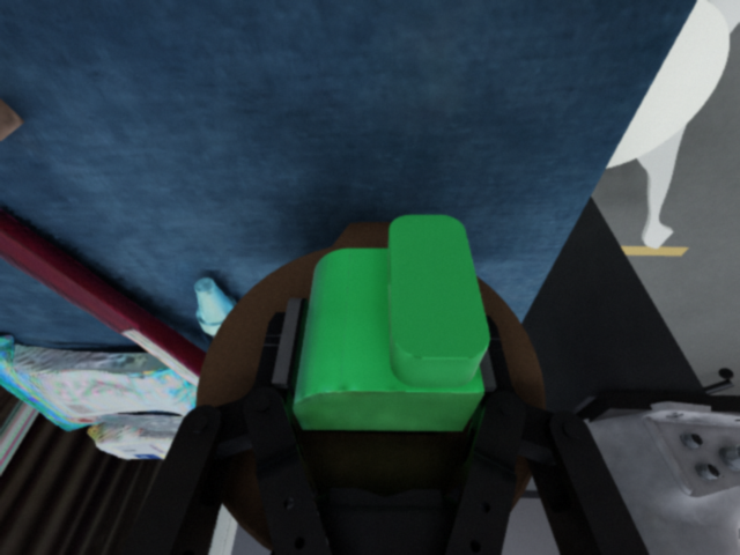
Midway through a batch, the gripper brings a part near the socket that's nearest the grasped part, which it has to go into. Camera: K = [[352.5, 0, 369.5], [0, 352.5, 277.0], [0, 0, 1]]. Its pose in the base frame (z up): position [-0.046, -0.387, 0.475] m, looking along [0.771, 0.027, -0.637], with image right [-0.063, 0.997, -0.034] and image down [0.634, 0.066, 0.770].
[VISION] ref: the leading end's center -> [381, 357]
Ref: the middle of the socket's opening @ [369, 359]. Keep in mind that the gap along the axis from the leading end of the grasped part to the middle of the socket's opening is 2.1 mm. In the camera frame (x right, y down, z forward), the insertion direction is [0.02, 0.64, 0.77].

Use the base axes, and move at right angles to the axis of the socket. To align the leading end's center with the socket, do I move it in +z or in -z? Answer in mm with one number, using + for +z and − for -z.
0.0
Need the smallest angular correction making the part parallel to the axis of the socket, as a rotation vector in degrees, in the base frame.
[0, 1, 0]
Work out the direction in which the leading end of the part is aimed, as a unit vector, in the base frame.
[1.00, 0.08, 0.01]
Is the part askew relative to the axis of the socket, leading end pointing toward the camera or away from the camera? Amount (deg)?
toward, 0.6°
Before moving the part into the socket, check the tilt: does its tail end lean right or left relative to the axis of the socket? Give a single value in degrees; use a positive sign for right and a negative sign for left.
0.3
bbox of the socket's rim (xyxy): [287, 301, 447, 435]
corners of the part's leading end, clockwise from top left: [319, 301], [443, 301], [462, 431], [302, 430]
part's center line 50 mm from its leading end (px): [382, 286]
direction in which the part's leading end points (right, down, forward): [0.02, 0.65, 0.76]
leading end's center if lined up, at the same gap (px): [369, 357]
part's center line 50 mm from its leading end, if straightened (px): [382, 287]
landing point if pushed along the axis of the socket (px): [381, 360]
